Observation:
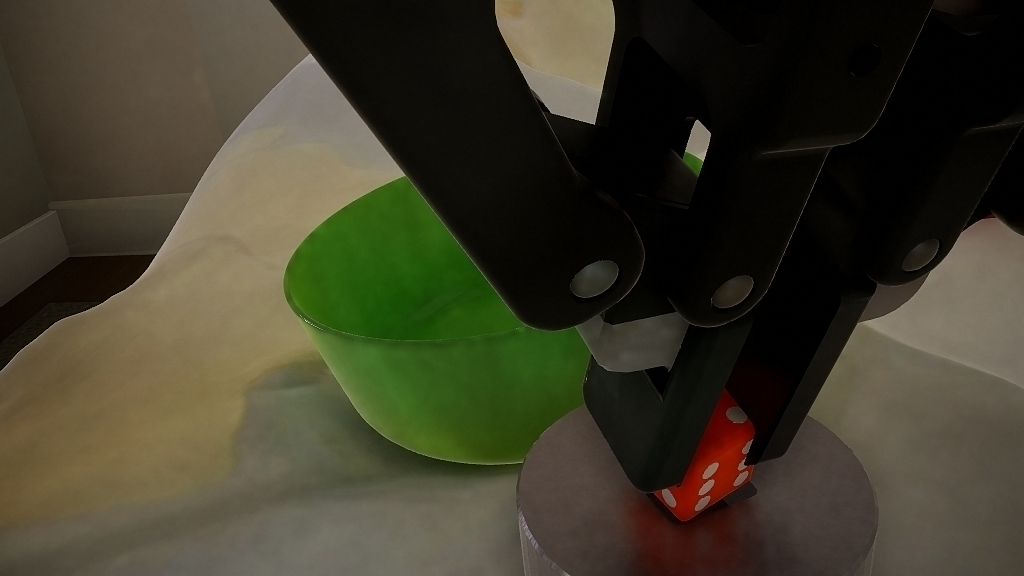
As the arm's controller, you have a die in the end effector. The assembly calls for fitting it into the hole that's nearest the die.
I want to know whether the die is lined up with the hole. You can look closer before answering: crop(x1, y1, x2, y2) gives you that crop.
crop(500, 286, 790, 576)
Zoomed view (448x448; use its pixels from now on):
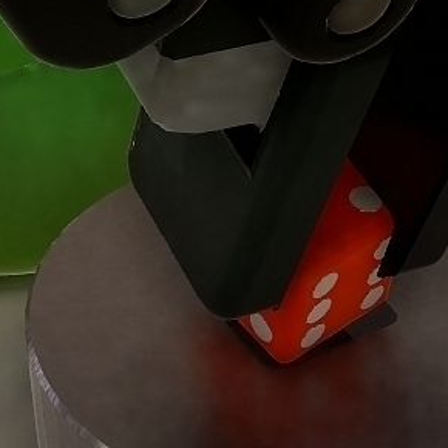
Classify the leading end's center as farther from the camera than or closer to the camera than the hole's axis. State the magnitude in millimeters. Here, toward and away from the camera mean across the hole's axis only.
0.7 mm closer
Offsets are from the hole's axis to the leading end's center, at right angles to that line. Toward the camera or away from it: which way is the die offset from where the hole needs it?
Toward
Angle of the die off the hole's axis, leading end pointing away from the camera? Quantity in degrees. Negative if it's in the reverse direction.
12.9
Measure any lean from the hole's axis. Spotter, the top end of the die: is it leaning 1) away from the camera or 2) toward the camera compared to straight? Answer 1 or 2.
2
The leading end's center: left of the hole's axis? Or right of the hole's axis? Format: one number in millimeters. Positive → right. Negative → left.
-0.8
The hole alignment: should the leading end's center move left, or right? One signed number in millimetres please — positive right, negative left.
0.8
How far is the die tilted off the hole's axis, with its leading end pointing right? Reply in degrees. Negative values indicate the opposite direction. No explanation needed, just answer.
-7.1
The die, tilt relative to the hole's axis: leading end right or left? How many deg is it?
7.1° left
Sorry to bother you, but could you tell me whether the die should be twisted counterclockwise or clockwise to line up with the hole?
Clockwise
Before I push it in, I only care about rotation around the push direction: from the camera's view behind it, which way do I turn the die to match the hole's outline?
Clockwise
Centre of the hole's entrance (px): (293, 299)
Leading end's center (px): (285, 286)
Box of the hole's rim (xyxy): [188, 234, 404, 372]
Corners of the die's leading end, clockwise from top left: (184, 270), (290, 208), (390, 302), (281, 373)
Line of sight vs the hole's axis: 49.8°
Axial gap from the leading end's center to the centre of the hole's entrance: 2.3 mm
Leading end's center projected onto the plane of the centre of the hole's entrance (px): (285, 303)
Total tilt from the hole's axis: 14.7°
